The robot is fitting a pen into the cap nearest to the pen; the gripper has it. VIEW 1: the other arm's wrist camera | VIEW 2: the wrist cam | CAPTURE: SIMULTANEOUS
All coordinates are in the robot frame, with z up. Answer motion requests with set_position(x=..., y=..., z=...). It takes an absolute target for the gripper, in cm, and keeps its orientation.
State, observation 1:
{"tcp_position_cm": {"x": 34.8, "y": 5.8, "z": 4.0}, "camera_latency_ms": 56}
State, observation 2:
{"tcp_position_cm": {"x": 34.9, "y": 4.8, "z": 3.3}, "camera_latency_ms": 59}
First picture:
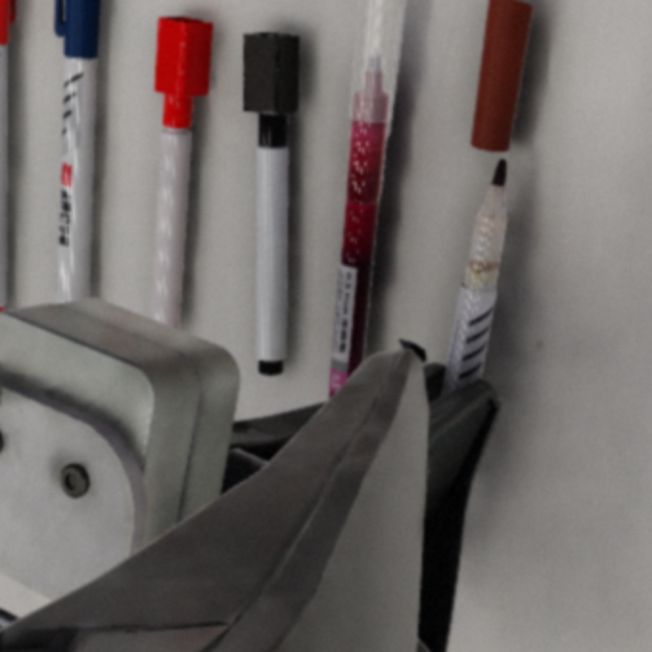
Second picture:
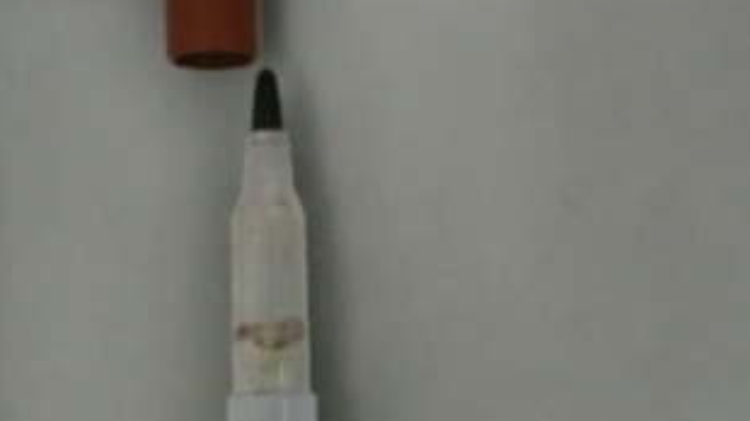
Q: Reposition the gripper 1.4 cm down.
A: set_position(x=34.9, y=4.8, z=1.9)

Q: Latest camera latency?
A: 59 ms
